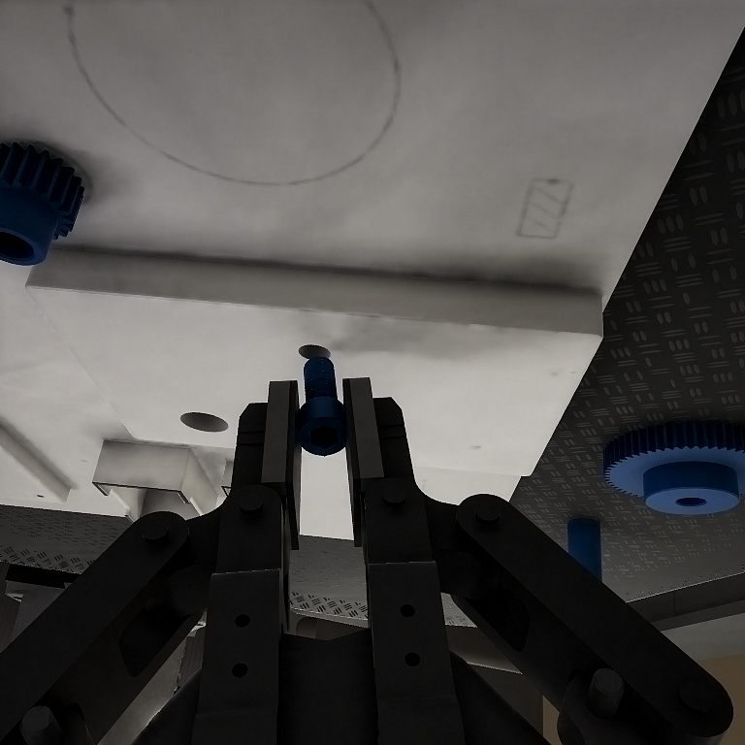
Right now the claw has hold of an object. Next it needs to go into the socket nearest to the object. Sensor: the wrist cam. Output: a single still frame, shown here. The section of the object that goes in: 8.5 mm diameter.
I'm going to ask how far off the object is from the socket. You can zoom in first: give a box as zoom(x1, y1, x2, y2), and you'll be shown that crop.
zoom(230, 290, 410, 470)
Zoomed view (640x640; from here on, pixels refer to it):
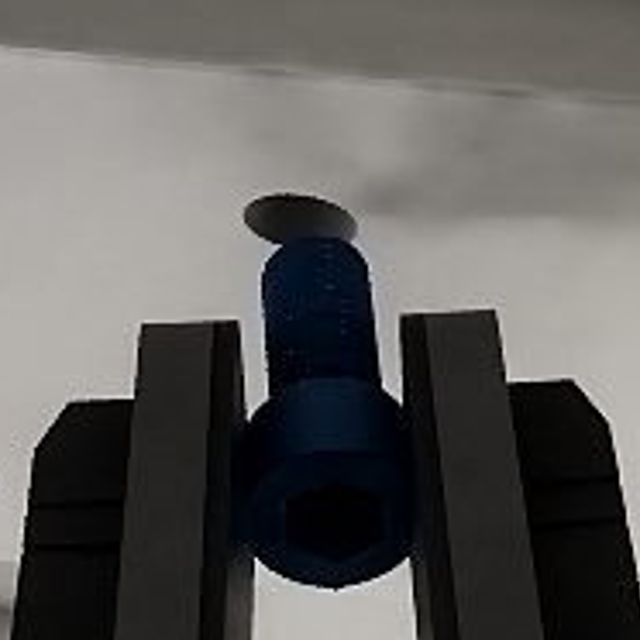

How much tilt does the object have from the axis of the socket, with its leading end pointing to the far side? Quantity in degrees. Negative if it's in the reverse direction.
+28

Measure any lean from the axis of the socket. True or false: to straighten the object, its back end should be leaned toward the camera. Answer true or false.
false

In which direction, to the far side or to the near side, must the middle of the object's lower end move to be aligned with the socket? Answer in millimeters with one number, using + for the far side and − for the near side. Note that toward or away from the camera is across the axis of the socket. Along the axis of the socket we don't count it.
+5

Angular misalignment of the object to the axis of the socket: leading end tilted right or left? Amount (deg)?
Left, 8 deg

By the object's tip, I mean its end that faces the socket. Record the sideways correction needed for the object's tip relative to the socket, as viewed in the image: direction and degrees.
Right, 8°
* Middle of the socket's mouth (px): (300, 224)
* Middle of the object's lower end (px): (314, 274)
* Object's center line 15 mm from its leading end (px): (324, 397)
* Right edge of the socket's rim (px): (357, 232)
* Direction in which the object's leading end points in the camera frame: [-0.10, -0.60, 0.80]
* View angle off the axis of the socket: 62 deg
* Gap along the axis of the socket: 7 mm
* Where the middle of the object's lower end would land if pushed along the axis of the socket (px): (326, 199)
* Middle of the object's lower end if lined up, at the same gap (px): (288, 298)
